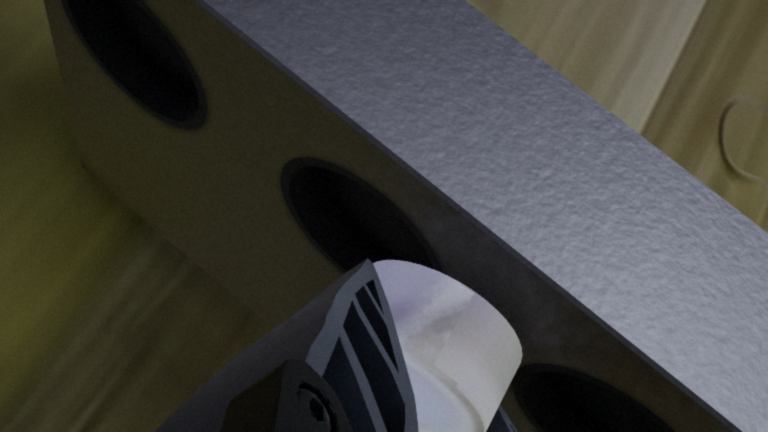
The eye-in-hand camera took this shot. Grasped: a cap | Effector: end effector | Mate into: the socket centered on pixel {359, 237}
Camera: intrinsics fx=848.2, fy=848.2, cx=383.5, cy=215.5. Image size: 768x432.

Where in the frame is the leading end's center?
[441, 316]
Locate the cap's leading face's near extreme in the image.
[473, 286]
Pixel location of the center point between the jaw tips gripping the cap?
[416, 328]
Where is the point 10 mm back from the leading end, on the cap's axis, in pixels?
[410, 369]
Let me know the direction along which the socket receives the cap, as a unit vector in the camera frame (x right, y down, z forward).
[0.60, -0.67, 0.44]
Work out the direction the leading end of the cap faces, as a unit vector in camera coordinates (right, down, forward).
[0.49, -0.72, 0.49]
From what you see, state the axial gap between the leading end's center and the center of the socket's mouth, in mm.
6
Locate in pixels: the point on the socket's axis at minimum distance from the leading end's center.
[339, 260]
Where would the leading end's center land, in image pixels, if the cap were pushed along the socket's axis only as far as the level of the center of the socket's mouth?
[461, 290]
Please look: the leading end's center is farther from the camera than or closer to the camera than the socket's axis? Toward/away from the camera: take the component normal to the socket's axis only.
closer
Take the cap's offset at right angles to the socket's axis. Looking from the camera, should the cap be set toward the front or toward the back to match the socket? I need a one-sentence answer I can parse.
It should be set toward the back.
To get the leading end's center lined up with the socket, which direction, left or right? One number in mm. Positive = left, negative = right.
18
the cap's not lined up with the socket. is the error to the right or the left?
to the right
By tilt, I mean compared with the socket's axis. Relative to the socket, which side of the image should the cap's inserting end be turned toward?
Right
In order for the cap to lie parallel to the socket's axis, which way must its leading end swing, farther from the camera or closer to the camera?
closer
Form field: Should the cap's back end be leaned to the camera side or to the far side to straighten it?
The back end should be leaned 3° to the far side.
